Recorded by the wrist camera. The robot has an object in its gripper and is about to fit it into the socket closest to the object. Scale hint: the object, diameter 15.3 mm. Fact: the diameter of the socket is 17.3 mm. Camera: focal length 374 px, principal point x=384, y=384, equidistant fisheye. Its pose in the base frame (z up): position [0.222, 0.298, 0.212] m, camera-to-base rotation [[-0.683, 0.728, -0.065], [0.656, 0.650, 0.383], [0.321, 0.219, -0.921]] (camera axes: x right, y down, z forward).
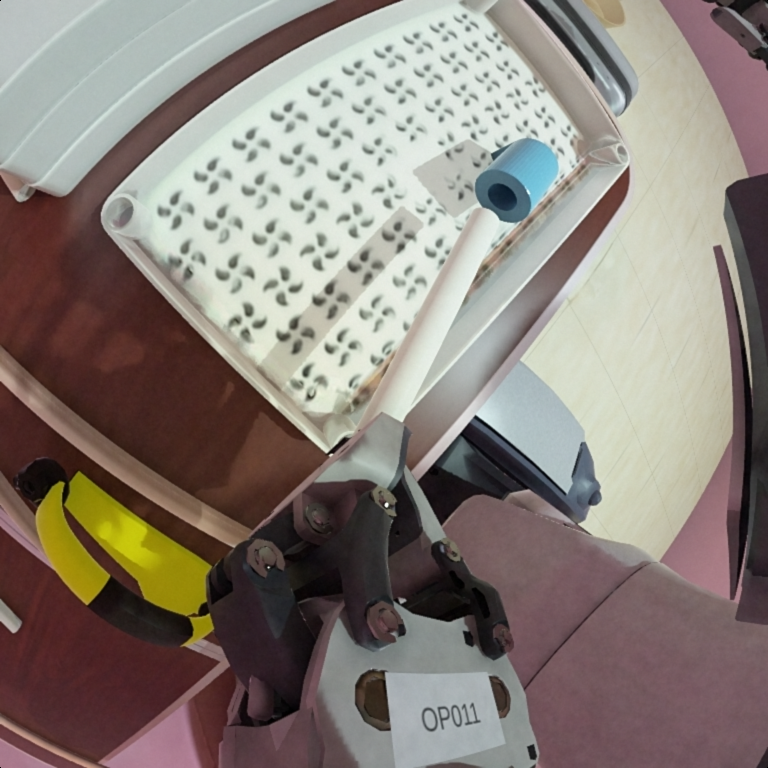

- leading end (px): x=485, y=218
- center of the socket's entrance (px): x=502, y=197
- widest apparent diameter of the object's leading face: 30 px
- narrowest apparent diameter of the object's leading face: 19 px
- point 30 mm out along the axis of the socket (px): x=476, y=226
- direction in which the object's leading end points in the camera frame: [0.46, -0.87, 0.20]
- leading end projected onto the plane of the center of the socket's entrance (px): x=499, y=201
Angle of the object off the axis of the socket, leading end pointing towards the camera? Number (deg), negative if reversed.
3
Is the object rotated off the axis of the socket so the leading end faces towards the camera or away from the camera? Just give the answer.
towards
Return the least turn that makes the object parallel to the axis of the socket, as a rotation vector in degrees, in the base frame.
[2, 0, -10]
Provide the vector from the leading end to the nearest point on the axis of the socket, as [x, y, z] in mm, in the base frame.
[-0.7, -1.7, 3.2]
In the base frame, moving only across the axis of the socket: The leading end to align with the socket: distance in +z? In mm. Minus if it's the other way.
3.2
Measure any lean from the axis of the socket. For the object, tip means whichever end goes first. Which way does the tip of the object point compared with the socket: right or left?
Left
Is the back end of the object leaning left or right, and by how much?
Right, 10°
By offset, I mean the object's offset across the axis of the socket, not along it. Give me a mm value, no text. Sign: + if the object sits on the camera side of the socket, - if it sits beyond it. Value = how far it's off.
-3.6
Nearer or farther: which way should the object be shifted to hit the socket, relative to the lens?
Nearer
